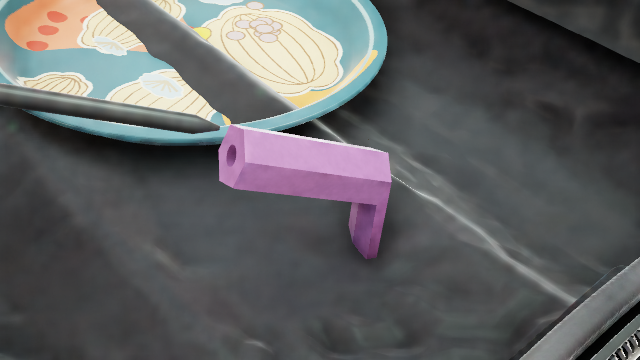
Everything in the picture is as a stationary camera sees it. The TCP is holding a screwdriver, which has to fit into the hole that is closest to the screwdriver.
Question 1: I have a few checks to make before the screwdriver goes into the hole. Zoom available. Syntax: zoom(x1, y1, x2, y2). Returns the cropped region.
zoom(130, 60, 280, 210)
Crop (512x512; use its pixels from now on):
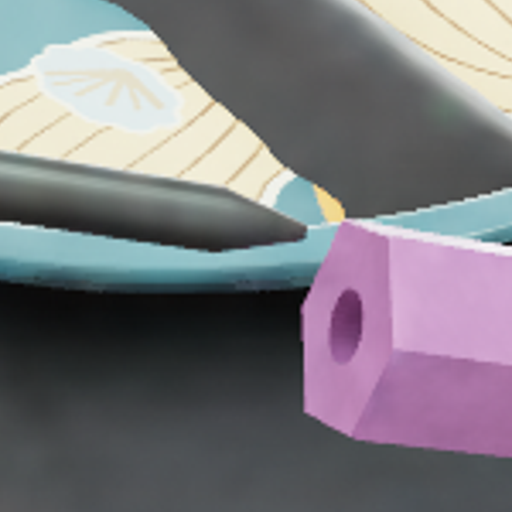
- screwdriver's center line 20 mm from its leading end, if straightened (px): (57, 191)

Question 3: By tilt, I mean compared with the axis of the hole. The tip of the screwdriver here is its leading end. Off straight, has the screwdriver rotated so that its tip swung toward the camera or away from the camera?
Toward the camera

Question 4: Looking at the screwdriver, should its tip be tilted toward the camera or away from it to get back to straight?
away
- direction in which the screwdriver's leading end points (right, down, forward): [0.88, 0.11, 0.46]
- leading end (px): (303, 232)
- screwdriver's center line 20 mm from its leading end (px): (51, 193)
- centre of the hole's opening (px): (345, 326)
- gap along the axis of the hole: 3 mm

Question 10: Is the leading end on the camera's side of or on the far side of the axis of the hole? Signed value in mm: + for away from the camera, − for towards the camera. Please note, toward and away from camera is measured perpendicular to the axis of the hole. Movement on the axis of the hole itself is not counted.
3
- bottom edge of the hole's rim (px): (340, 365)

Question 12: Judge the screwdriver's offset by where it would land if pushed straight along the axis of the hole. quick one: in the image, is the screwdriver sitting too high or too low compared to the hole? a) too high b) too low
a
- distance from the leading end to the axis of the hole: 8 mm
